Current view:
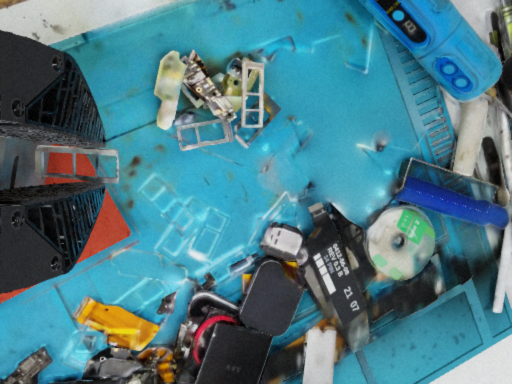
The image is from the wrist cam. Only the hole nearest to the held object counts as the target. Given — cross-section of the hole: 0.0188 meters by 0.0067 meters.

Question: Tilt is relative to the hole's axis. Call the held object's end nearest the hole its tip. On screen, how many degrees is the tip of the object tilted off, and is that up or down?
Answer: 6°, down
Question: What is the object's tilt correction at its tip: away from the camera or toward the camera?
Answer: The tip needs 18° toward the camera.
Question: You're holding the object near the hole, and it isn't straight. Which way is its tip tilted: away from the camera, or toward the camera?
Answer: away
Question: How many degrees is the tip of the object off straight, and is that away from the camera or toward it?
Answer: 18°, away from the camera
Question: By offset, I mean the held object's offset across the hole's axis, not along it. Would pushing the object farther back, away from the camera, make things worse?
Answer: Yes
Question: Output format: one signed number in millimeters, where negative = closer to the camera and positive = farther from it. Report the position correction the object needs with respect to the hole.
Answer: -7.5
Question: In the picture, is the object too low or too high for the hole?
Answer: It's too high in the picture.
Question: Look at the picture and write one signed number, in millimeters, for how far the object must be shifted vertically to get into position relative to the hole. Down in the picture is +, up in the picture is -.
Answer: +8.7 mm
